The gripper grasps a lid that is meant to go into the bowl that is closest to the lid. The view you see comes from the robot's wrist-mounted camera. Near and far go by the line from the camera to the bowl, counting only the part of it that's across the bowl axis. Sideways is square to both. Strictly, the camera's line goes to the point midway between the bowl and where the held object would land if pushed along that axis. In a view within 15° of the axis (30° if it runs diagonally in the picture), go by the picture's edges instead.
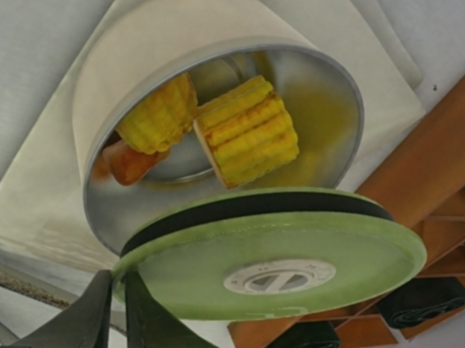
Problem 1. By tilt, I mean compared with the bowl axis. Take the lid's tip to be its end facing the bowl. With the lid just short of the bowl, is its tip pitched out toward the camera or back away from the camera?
Out toward the camera
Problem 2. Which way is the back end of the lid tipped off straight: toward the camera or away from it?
The back end is tipped away from the camera.
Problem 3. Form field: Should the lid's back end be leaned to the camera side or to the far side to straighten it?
The back end should be leaned 6.5° to the camera side.
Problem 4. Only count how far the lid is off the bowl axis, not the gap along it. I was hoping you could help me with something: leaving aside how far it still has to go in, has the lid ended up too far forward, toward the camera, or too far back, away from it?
back
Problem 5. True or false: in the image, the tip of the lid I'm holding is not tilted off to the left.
True
